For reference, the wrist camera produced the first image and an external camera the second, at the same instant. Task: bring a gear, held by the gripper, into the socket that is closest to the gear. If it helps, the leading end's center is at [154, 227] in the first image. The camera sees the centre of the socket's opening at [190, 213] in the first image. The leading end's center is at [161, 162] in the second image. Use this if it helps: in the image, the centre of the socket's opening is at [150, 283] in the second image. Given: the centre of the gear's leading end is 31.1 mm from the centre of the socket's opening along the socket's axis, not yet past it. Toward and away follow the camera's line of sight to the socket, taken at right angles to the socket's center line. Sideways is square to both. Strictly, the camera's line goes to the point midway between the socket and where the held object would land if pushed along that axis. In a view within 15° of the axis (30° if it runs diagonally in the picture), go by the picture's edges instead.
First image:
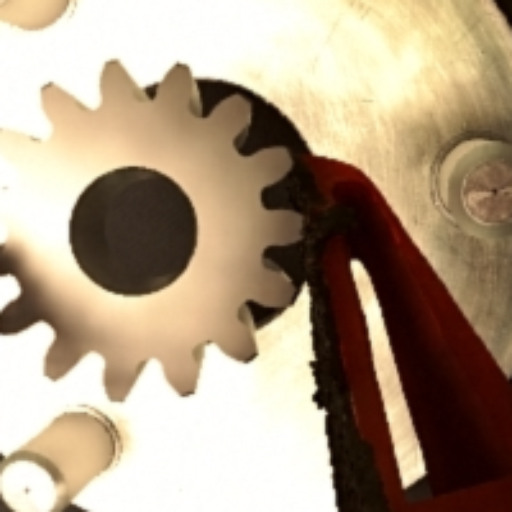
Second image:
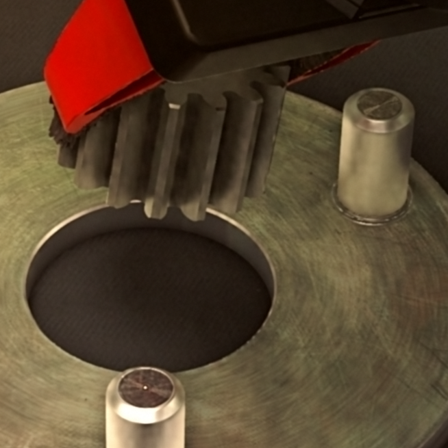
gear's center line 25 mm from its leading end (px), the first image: [132, 231]
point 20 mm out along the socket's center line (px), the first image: [159, 224]
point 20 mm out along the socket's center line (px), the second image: [150, 210]
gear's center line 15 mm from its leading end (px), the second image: [173, 96]
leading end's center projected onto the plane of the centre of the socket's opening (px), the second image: [160, 276]
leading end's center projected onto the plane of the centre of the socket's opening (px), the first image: [203, 208]
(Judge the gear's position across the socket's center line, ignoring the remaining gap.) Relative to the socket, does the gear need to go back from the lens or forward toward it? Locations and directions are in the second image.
Forward toward the lens, 2 mm.
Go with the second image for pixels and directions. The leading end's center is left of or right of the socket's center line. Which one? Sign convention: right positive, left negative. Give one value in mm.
2
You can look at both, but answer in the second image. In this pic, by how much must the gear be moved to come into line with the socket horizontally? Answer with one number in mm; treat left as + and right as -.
+2 mm
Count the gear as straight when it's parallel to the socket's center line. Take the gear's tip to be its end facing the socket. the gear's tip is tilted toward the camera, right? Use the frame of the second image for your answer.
yes
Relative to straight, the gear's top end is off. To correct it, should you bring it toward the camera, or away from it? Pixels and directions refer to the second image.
toward
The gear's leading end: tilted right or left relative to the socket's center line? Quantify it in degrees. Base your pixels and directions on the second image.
left, 8 deg
